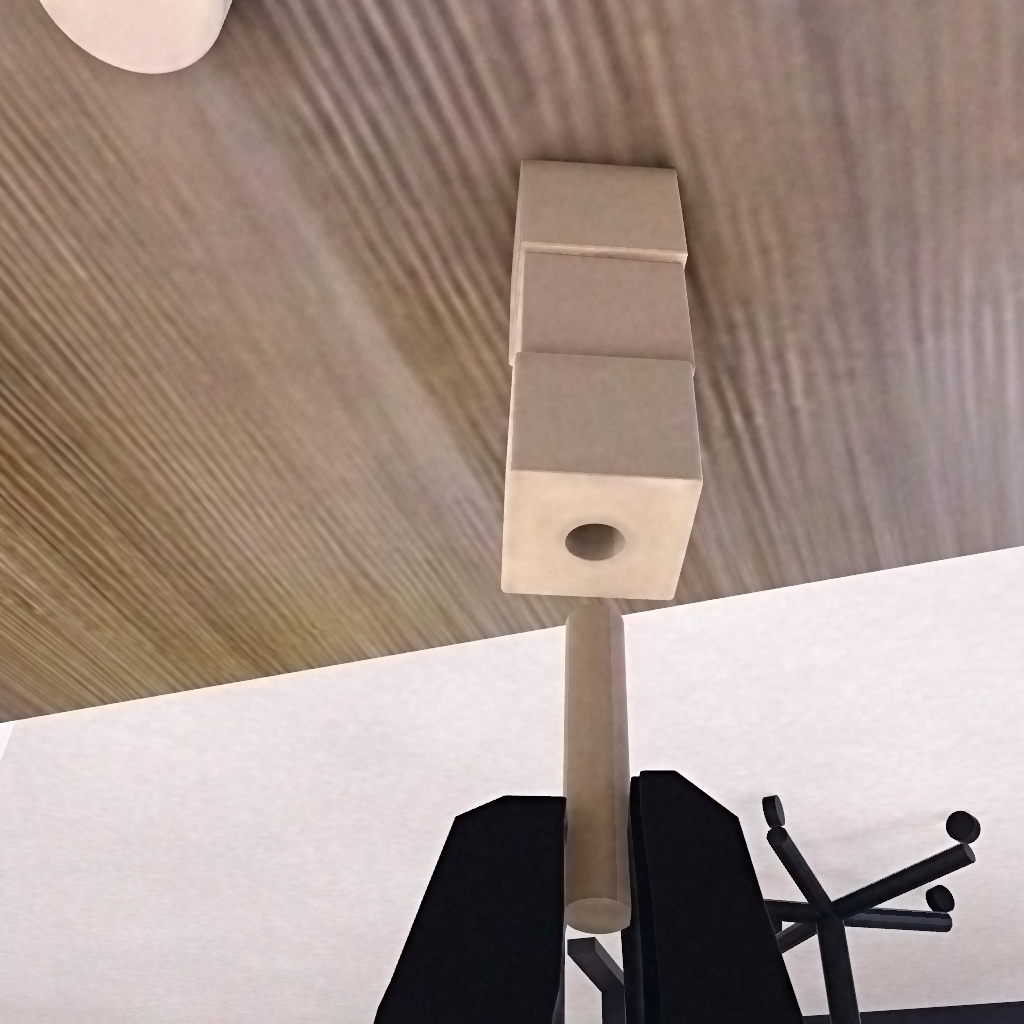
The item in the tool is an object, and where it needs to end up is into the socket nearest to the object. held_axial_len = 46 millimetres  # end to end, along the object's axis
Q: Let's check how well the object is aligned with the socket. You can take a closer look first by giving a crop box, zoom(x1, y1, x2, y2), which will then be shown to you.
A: zoom(470, 430, 840, 800)
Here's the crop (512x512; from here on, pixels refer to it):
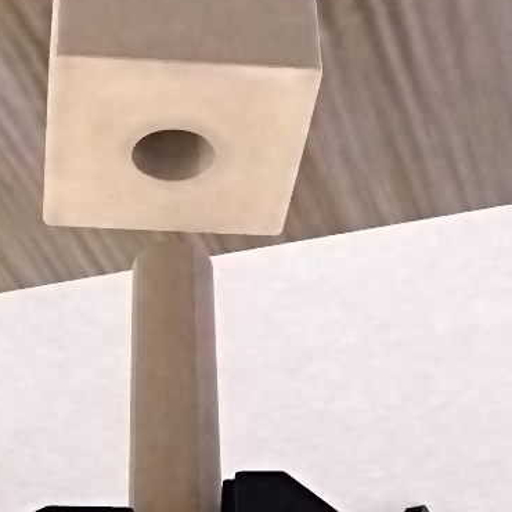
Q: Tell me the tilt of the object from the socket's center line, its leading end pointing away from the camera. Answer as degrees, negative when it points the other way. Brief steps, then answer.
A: Leading end at (172, 266)
20 mm back along its center line: (174, 418)
If it were straight, that would be at (177, 435)
The difference has a component of 14.8 px closer to the camera
At about 4.97 px/mm, that's 14.8 / 4.97 = 3.0 mm
Its back end leans asin(3.0 / 20) = 9° that way, so its leading end points farther from the camera
So: +9
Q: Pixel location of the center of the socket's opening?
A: (173, 156)
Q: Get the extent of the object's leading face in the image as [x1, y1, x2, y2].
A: [132, 238, 212, 293]
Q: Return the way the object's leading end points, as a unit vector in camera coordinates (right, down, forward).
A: [0.05, -0.66, 0.75]
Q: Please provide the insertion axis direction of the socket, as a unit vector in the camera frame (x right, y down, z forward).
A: [0.02, -0.77, 0.64]
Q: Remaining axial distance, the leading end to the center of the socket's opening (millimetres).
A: 15.2 mm
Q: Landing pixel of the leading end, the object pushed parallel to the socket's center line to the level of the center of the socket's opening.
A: (169, 155)
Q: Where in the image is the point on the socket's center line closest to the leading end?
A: (176, 267)
